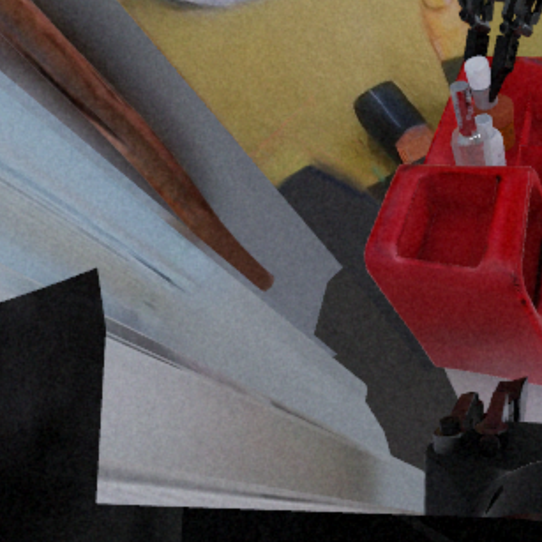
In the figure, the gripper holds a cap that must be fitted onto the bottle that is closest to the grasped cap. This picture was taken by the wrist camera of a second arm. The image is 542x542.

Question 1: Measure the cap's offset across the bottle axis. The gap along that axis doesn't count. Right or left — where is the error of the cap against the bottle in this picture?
Right
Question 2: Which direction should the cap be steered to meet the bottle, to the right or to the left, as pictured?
It should be steered to the left.
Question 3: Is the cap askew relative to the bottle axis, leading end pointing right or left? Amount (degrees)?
Right, 7.0 degrees
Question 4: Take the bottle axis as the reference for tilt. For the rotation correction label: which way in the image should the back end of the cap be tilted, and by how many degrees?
Right, 7.0°
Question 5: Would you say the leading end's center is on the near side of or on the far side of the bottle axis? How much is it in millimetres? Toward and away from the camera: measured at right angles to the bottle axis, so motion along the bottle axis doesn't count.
Hard to tell from this view: probably between 6.0 mm to the near side and 8.0 mm to the far side. A closer look or another angle would help.
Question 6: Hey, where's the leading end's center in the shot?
(486, 102)
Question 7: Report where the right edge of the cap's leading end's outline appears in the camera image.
(498, 99)
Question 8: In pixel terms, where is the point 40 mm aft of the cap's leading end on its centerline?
(476, 67)
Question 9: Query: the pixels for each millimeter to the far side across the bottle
0.6
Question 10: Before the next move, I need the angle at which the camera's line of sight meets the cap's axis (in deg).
54.7 degrees
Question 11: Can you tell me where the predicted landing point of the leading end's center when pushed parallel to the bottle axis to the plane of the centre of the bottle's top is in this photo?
(488, 115)
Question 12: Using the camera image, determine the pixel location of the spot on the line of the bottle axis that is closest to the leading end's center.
(480, 106)
